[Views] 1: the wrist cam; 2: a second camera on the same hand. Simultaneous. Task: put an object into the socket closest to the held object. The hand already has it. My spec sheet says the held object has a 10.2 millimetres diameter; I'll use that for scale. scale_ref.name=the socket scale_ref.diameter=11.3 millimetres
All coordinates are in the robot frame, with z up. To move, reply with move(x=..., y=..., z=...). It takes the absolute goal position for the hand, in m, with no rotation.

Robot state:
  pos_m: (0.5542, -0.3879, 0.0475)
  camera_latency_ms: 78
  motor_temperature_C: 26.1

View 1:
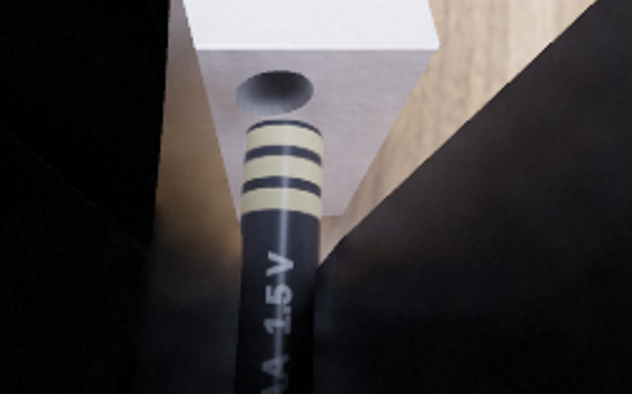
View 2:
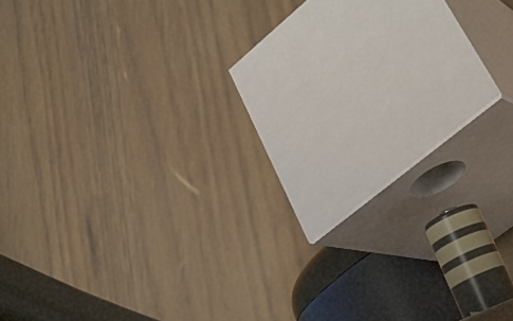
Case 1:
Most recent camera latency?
78 ms
